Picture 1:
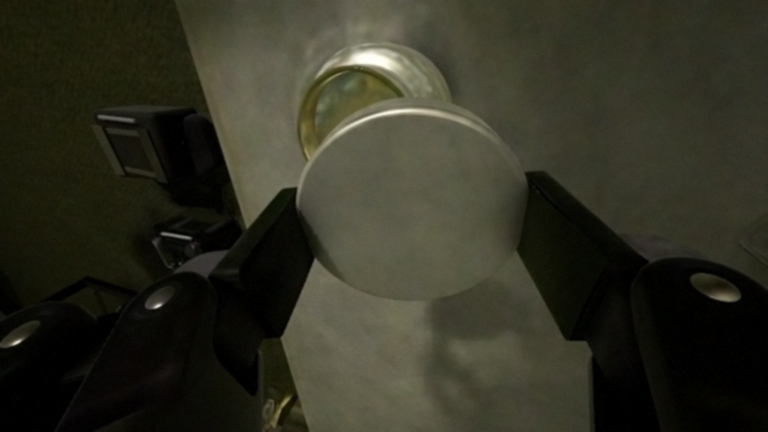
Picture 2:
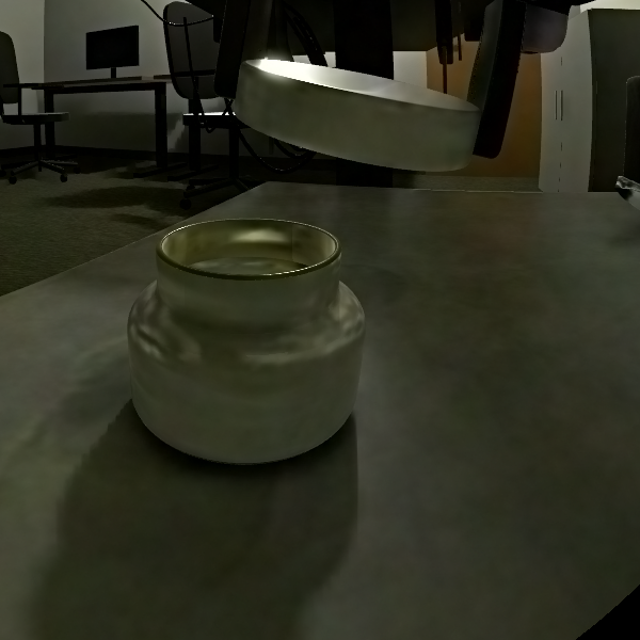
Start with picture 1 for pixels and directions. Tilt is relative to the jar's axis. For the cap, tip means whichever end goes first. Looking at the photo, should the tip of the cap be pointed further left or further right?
It should be pointed further right.

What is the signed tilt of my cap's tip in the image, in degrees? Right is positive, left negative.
-13°

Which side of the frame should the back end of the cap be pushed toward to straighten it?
Left

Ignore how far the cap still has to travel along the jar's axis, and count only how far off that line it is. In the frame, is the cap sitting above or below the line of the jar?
Below

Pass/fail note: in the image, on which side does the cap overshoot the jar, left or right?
Right

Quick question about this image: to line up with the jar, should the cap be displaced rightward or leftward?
It should be displaced leftward.

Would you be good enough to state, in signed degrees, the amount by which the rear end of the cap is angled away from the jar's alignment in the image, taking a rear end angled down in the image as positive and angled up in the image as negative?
+5°

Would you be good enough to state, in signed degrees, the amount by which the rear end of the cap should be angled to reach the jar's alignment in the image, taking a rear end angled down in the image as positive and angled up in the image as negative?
-5°
